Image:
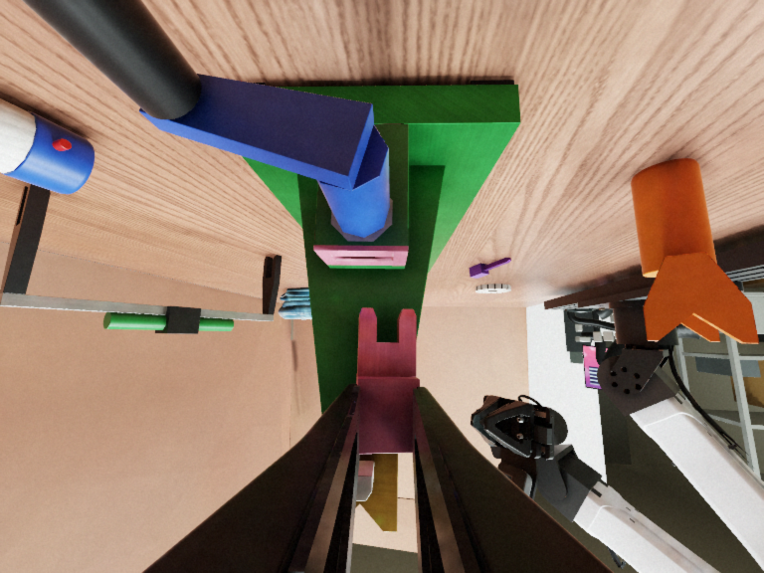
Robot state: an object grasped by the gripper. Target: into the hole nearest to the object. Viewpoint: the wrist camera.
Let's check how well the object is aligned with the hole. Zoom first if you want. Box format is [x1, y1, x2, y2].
[240, 230, 520, 510]
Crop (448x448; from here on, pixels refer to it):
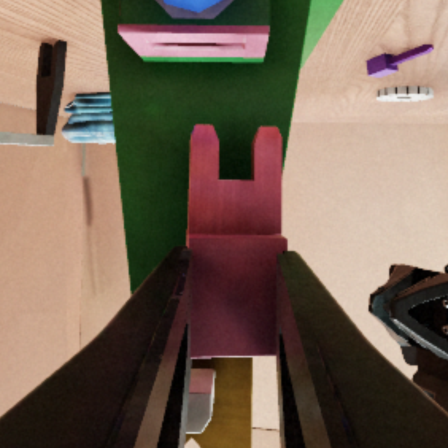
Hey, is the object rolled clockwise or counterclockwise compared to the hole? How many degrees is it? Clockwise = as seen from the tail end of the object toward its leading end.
8° clockwise
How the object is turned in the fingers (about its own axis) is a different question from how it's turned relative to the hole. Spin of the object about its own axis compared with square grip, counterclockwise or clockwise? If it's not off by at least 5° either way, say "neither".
Clockwise
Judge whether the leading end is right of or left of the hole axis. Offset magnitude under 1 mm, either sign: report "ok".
Right
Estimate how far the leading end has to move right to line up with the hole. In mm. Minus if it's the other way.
-9.2
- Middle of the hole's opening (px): [197, 46]
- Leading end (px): [236, 126]
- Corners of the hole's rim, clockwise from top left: [150, 42], [242, 43], [242, 50], [154, 49]
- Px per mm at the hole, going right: 4.3
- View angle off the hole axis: 75°
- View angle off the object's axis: 85°
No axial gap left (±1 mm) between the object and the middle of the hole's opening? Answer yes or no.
No
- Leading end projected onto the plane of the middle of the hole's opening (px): [237, 46]
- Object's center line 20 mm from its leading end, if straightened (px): [234, 218]
